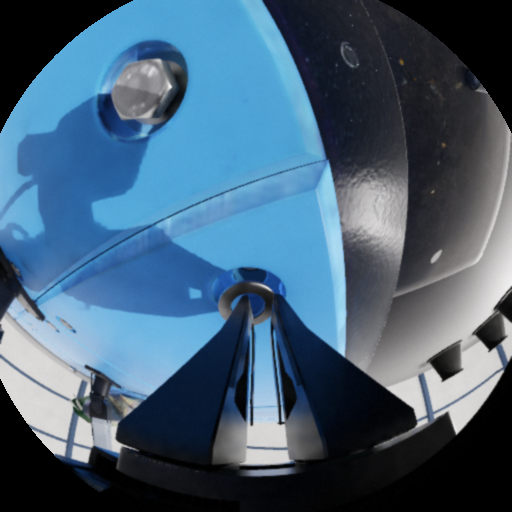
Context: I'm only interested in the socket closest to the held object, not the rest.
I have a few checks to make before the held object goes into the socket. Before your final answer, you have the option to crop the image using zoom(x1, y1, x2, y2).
zoom(200, 220, 340, 360)
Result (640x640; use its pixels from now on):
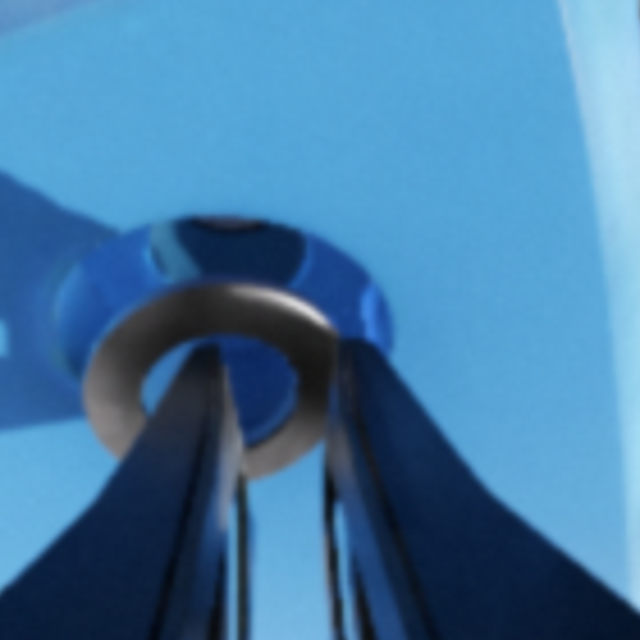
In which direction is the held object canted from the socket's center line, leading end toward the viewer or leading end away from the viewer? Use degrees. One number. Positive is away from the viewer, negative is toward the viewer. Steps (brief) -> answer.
If it were straight, the held object would be seen about 53° from end-on
It's seen about 40° from end-on
Its rear end leans 53 - 40 = 13° toward the viewer, so its leading end points away from the viewer
=> +13
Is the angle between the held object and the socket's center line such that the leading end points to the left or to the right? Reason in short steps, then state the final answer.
Leading end at (216, 383)
10 mm back along its center line: (227, 443)
If it were straight, that would be at (212, 457)
The difference has a component of 14.1 px to the right
At about 9.53 px/mm, that's 14.1 / 9.53 = 1.5 mm
Its rear end leans asin(1.5 / 10) = 9° that way, so its leading end points to the left
=> left
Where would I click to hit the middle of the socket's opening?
(222, 342)
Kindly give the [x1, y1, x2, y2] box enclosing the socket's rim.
[54, 217, 392, 436]
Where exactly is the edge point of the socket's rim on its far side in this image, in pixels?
(217, 436)
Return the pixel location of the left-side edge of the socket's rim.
(54, 330)
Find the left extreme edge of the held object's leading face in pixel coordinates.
(83, 386)
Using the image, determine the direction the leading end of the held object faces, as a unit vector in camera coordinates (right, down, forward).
[-0.15, -0.43, 0.89]
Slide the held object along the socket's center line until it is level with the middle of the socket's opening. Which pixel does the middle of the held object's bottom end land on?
(219, 340)
